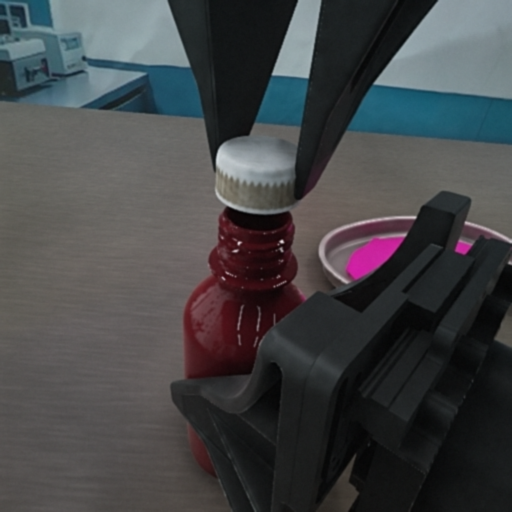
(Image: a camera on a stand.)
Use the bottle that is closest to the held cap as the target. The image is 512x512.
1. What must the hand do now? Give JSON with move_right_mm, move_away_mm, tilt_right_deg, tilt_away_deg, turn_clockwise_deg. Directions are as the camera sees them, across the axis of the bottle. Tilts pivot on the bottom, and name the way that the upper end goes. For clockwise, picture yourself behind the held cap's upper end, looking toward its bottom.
{"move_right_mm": 0.3, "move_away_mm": -5.3, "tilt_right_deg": 0, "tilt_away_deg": 1, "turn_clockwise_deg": 0}
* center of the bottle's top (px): [258, 214]
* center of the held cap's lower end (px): [259, 192]
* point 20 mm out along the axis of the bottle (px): [263, 159]
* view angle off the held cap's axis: 62°
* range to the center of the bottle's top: 13.7 cm
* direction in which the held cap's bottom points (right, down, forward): [-0.07, 0.80, 0.60]
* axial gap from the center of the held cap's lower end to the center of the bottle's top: 5.7 mm
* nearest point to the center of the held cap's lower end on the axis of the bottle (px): [259, 199]
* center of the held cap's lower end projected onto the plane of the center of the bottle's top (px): [257, 206]
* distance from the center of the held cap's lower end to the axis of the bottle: 5.3 mm
